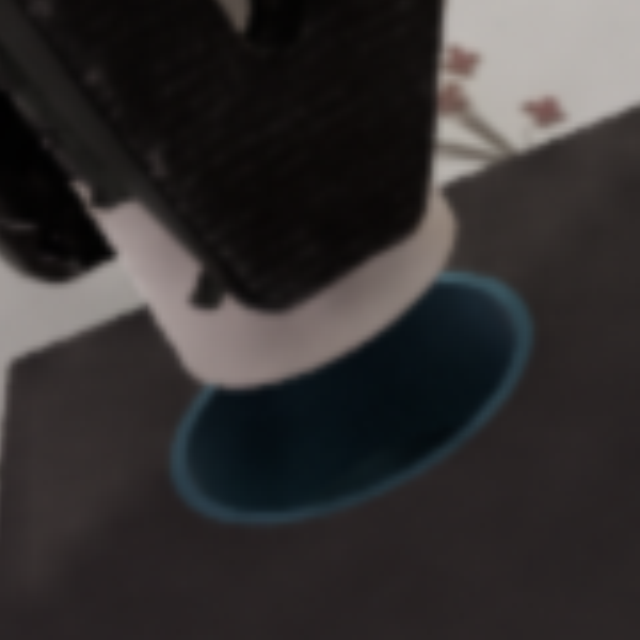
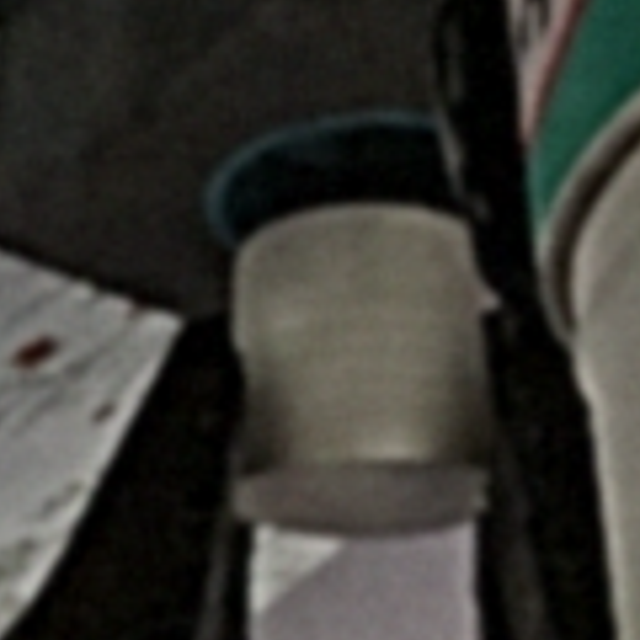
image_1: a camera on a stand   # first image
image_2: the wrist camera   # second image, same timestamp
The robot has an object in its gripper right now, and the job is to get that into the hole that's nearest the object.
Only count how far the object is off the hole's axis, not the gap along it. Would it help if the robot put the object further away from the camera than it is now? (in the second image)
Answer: Yes
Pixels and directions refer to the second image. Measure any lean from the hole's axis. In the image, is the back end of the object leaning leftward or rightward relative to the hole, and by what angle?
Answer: Leftward, 4°
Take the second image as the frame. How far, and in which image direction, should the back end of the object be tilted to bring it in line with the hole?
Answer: 4° to the right
